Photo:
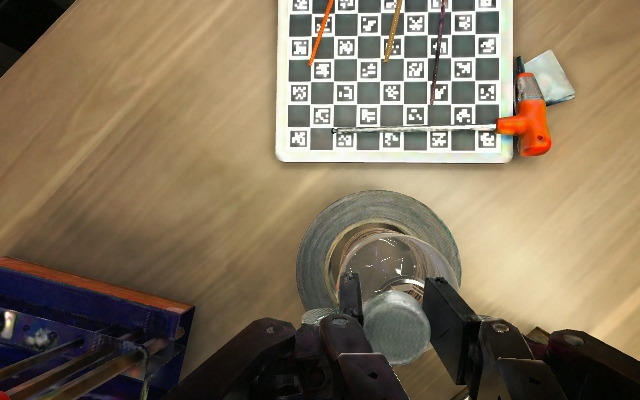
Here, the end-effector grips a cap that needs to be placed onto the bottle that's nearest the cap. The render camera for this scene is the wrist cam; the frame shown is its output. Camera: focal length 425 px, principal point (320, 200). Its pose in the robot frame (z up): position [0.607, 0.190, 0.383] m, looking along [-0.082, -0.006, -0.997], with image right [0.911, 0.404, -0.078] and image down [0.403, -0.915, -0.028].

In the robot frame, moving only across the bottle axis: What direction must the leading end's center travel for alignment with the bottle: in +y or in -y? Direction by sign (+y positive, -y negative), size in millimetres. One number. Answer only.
3.8
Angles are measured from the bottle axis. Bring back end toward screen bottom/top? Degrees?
Toward screen top, 16°
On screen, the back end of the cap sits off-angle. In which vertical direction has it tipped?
Down
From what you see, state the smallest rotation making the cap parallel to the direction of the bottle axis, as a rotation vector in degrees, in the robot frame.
[-12, -12, 0]
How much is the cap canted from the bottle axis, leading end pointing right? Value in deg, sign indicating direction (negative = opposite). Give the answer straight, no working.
-6
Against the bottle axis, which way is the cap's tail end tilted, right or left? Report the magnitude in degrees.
Right, 6°
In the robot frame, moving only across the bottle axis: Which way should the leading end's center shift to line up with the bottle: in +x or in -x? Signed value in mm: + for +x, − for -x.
7.3
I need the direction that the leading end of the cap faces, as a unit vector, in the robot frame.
[-0.20, 0.21, -0.96]
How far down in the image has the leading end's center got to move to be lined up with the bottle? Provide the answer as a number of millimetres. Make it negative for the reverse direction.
-0.5
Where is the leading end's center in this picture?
(391, 321)
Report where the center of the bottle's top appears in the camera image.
(407, 311)
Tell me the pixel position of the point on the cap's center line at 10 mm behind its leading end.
(396, 335)
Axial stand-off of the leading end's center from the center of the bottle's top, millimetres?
Hard to tell from nearly end-on: roughly 8 to 27 mm. A side view would help.
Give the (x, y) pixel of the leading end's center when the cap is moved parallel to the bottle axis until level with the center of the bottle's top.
(388, 312)
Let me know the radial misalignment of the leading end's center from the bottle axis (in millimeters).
8.2 mm
